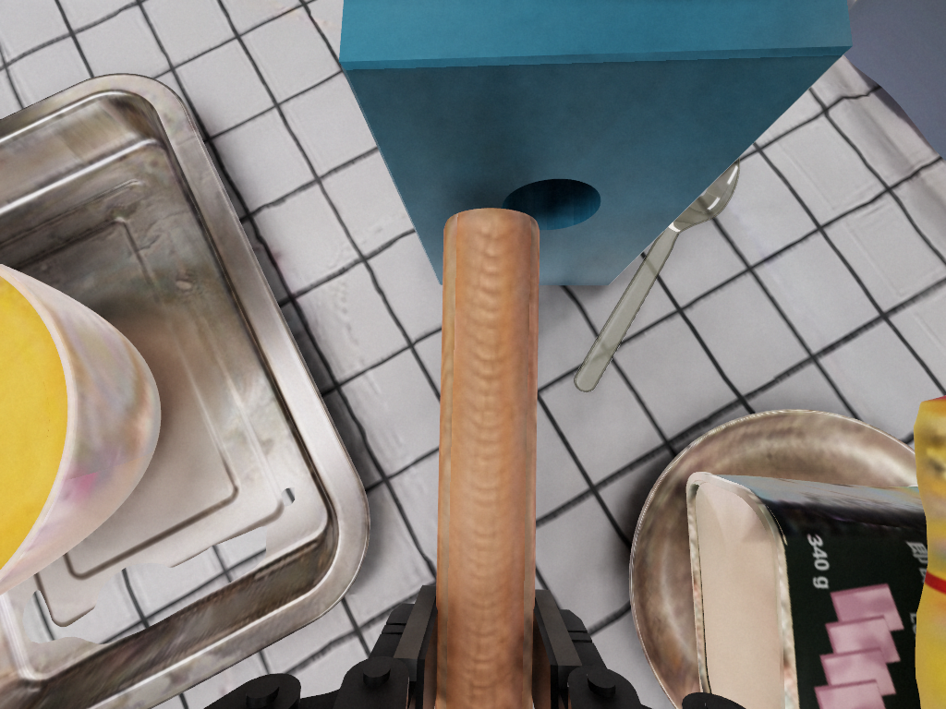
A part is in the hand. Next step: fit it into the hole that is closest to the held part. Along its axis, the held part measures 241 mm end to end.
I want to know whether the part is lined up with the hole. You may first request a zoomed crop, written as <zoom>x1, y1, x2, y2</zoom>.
<zoom>290, 0, 870, 580</zoom>
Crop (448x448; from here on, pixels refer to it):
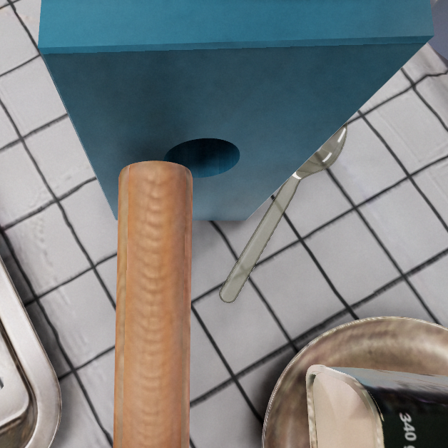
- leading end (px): (155, 172)
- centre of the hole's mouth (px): (200, 160)
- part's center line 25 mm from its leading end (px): (153, 244)
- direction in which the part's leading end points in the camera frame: [0.02, -1.00, -0.01]
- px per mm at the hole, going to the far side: 1.5
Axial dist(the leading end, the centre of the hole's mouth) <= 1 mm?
no
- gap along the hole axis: 6 mm
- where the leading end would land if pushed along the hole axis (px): (155, 157)
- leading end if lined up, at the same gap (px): (201, 175)
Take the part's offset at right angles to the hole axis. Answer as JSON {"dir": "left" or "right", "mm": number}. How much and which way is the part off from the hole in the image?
{"dir": "left", "mm": 16}
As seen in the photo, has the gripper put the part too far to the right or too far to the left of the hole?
It has put it too far to the left.
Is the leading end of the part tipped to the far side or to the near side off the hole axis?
near side
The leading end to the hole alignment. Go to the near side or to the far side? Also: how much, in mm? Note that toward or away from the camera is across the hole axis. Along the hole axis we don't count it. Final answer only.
far side, 4 mm
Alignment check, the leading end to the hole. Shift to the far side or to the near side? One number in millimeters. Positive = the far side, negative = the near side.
4
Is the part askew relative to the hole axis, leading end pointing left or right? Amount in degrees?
right, 1°
